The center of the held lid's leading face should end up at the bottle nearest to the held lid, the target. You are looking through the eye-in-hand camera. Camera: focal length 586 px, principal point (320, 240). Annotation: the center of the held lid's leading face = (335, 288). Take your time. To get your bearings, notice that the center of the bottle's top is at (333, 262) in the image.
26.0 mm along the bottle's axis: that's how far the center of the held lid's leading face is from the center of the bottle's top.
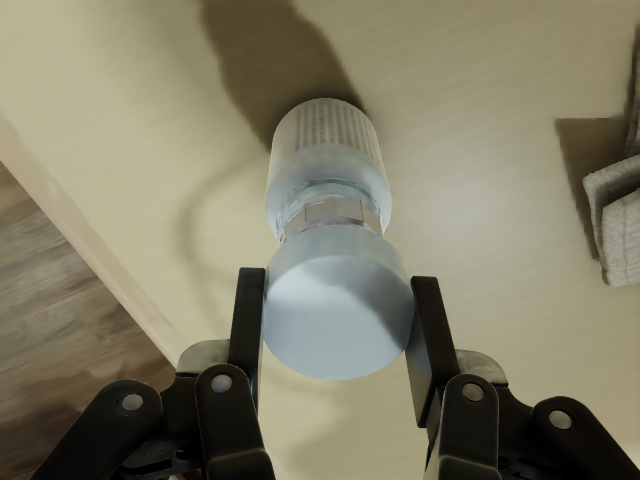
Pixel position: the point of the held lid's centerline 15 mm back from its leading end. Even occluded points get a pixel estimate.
(338, 319)
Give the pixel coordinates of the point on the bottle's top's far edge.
(336, 304)
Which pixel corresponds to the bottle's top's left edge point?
(278, 265)
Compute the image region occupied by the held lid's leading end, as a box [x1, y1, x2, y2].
[263, 224, 409, 344]
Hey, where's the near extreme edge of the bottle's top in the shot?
(330, 214)
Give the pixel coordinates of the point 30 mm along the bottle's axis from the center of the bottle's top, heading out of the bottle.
(337, 319)
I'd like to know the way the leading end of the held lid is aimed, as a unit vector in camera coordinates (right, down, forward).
[-0.02, -0.50, 0.86]
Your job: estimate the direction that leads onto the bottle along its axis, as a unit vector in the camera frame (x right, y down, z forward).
[-0.02, -0.55, 0.83]
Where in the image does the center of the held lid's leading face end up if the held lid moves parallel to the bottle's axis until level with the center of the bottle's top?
(332, 240)
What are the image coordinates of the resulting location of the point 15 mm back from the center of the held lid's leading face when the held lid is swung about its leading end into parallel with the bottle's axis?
(338, 321)
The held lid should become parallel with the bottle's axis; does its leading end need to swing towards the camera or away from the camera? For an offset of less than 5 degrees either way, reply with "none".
none
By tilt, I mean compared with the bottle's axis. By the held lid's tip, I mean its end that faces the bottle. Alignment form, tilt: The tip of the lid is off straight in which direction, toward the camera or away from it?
The tip is off straight by 3° away from the camera.
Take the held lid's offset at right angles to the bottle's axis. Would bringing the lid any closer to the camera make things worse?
Yes
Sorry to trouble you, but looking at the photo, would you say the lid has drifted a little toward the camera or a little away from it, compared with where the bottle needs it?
toward
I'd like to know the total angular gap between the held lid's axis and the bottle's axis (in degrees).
3 degrees
